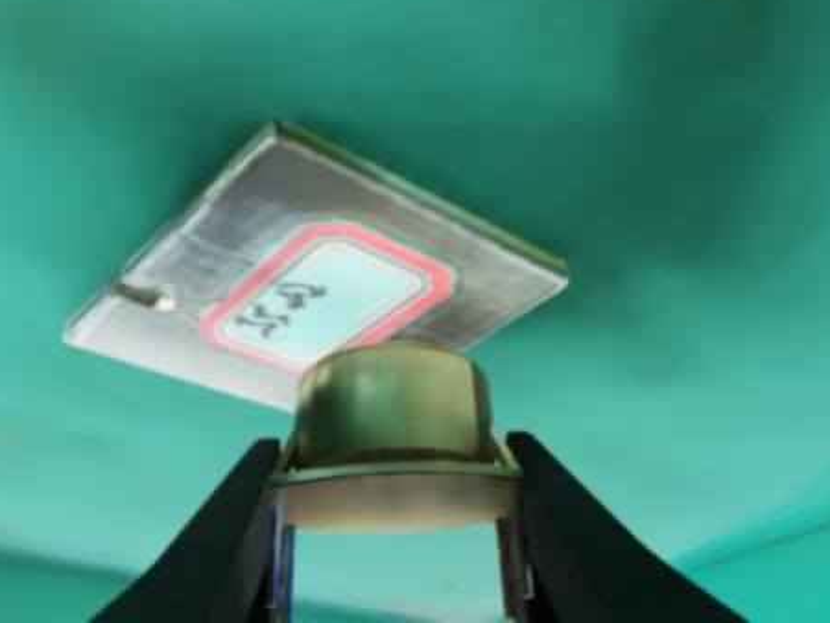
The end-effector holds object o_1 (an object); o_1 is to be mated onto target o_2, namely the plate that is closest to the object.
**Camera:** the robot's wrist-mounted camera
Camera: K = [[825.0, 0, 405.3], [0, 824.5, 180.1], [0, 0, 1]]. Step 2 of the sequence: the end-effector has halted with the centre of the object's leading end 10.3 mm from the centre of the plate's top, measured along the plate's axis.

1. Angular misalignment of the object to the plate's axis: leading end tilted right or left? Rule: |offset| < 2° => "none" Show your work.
Leading end at (392, 374)
20 mm back along its center line: (396, 527)
If it were straight, that would be at (393, 523)
The difference has a component of 3.5 px right
At about 8.13 px/mm, that's 3.5 / 8.13 = 0.4 mm
Its tail end leans asin(0.4 / 20) = 1° that way, so its leading end points left
=> none

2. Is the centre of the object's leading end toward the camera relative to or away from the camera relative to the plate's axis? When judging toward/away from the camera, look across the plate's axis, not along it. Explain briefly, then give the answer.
Leading end at (392, 374), plate at (305, 314)
Gap along the axis ≈ 10.3 mm
Pushed straight on, it lands at (391, 310)
Its miss has a component of 5.6 px toward the camera
Scale that way ≈ 3.69 px/mm
Offset = 5.6 / 3.69 = 1.5 mm
=> toward

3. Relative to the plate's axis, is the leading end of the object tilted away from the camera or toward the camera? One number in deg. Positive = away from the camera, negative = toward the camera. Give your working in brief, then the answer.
Leading end at (392, 374)
20 mm back along its center line: (396, 527)
If it were straight, that would be at (393, 523)
The difference has a component of 5.2 px away from the camera
At about 2.86 px/mm, that's 5.2 / 2.86 = 1.8 mm
Its tail end leans asin(1.8 / 20) = 5° that way, so its leading end points toward the camera
=> -5
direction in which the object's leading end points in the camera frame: [-0.04, -0.81, 0.59]
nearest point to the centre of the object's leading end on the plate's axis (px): (301, 378)
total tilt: 5°
